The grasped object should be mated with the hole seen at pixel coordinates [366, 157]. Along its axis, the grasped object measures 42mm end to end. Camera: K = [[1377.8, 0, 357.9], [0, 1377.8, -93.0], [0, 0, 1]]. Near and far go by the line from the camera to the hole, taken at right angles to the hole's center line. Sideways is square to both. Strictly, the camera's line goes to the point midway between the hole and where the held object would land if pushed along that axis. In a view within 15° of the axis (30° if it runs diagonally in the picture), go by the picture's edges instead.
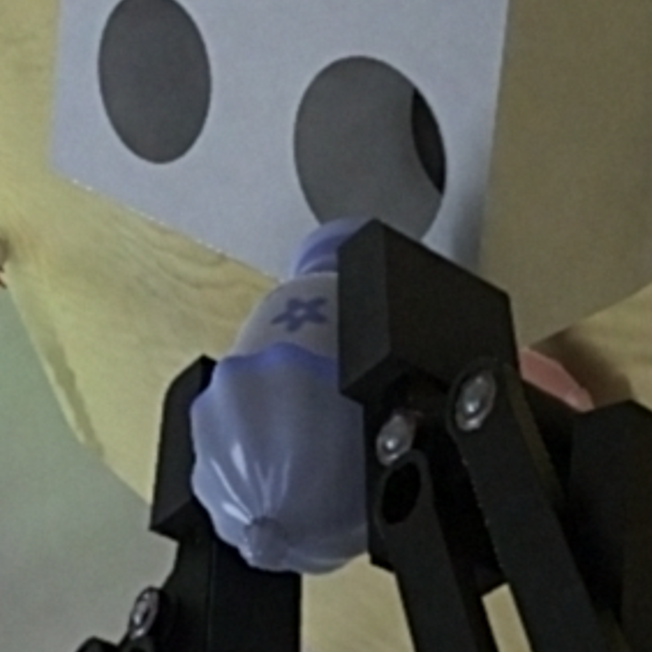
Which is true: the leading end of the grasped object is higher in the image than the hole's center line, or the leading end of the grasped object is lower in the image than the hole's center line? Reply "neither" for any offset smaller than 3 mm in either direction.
Lower
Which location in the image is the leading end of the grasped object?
[372, 287]
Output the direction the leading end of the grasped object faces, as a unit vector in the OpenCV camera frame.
[0.26, -0.35, 0.90]
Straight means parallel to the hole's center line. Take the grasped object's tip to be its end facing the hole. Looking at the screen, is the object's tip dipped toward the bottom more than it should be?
No
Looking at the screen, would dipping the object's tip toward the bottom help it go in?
Yes
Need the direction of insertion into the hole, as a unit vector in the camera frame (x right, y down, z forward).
[0.67, -0.04, 0.74]
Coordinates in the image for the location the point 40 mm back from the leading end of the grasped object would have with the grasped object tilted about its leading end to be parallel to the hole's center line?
[102, 386]
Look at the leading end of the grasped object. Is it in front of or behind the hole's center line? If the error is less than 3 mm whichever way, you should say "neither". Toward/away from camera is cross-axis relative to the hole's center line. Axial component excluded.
In front
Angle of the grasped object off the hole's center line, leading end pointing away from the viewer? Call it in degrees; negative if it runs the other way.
17
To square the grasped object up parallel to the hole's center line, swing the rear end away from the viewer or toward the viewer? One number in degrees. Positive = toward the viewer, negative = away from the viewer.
-17
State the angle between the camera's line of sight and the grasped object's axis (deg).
39°
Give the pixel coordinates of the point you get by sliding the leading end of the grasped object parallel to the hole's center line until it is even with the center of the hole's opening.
[434, 264]
